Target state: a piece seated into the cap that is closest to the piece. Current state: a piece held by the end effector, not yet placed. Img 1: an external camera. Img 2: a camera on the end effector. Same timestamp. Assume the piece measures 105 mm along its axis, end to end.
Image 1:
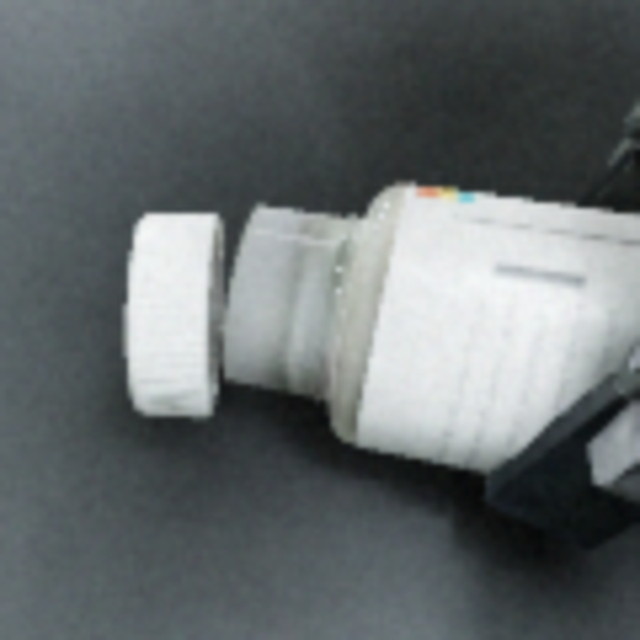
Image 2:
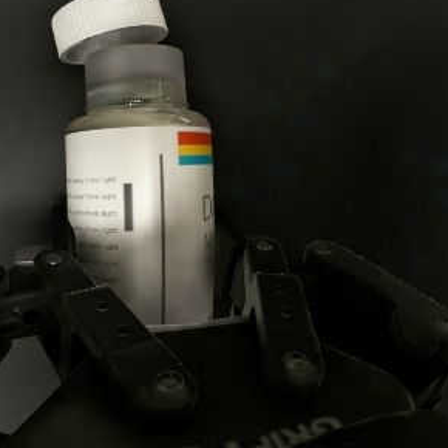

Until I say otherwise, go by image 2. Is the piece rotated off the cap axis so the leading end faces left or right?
Right
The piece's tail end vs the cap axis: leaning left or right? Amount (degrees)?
Left, 10.6 degrees
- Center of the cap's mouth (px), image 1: (214, 316)
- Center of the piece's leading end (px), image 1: (244, 294)
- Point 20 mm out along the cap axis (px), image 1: (317, 319)
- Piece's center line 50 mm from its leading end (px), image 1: (507, 339)
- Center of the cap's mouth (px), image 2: (114, 46)
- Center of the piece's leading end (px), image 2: (133, 57)
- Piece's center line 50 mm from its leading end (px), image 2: (140, 200)
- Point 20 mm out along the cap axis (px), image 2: (128, 100)
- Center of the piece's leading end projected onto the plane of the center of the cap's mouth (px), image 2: (129, 42)
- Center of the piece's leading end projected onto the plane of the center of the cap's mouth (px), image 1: (216, 293)
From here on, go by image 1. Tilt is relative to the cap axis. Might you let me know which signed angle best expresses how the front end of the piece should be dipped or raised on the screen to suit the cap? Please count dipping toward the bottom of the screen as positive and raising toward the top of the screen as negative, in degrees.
+8.4°
